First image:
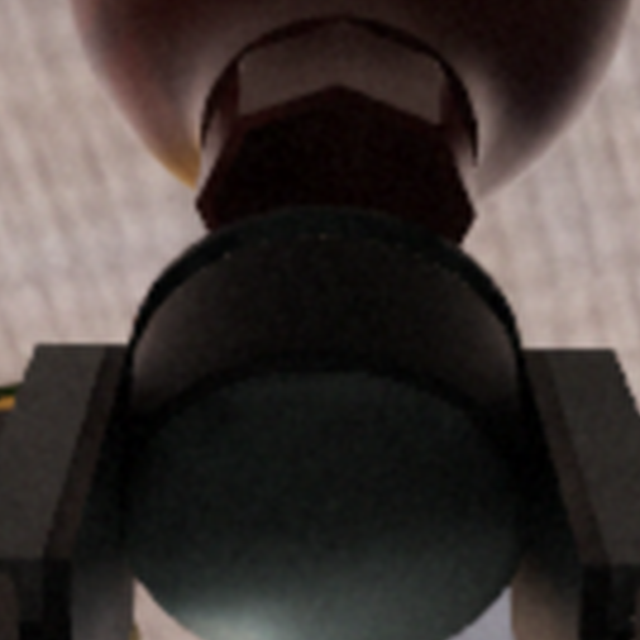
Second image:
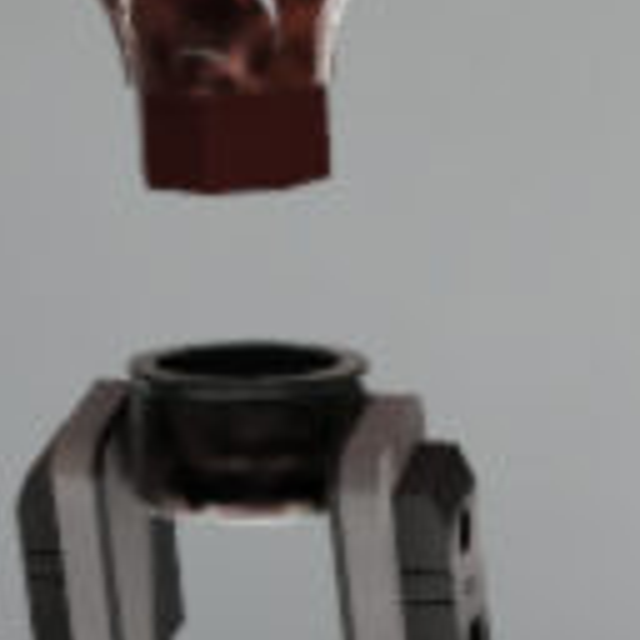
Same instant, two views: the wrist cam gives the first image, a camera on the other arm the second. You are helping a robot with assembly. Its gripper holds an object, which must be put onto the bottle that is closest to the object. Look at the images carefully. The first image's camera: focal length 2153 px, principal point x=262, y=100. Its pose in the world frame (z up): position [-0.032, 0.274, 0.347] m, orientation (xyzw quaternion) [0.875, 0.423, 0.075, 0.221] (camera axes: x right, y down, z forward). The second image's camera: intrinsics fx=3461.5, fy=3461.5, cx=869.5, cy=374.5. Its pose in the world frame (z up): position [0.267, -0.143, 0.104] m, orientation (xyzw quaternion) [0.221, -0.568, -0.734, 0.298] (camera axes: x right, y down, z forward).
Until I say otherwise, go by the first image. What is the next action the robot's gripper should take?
Tilt the object's rear end 4.8 deg to the near side, pivoting on its leading end. Then slide it straight on.
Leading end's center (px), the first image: x=325, y=367
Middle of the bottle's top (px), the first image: x=334, y=209
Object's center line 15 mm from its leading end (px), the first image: x=323, y=504
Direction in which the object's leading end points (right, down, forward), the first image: [0.03, -0.53, 0.85]
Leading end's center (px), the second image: x=248, y=361
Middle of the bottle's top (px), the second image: x=236, y=176
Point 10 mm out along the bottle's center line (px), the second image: x=241, y=255
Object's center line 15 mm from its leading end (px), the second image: x=250, y=479
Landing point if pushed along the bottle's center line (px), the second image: x=237, y=176
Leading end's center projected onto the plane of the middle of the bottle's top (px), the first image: x=333, y=211
